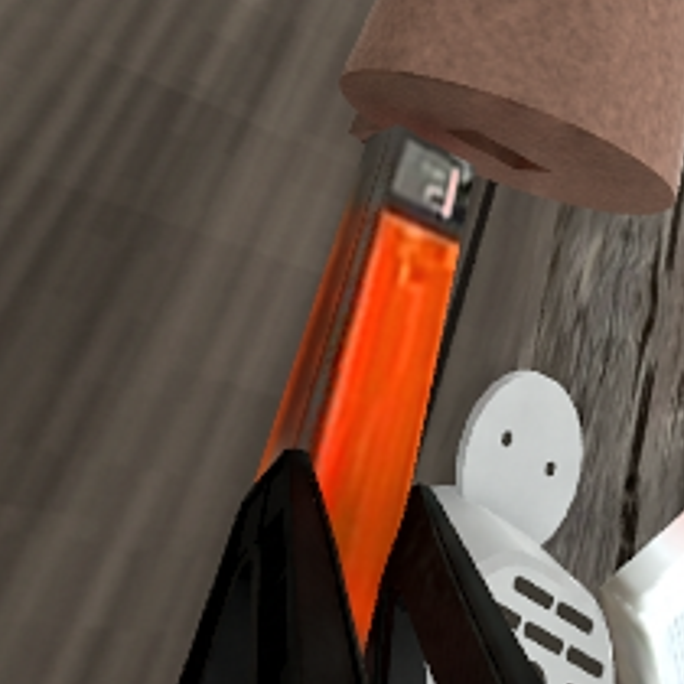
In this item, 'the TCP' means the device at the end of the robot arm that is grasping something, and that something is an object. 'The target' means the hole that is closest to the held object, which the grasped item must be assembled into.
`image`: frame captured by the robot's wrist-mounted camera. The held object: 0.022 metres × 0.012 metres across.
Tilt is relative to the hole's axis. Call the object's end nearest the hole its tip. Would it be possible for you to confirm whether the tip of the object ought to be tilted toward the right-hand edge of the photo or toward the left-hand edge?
It ought to be tilted toward the right-hand edge.

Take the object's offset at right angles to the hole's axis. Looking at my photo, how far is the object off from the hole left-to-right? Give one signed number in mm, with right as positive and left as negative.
-15 mm

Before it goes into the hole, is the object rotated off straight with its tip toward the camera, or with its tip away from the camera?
It's rotated with its tip away from the camera.

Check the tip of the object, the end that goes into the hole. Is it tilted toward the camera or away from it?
Away from it
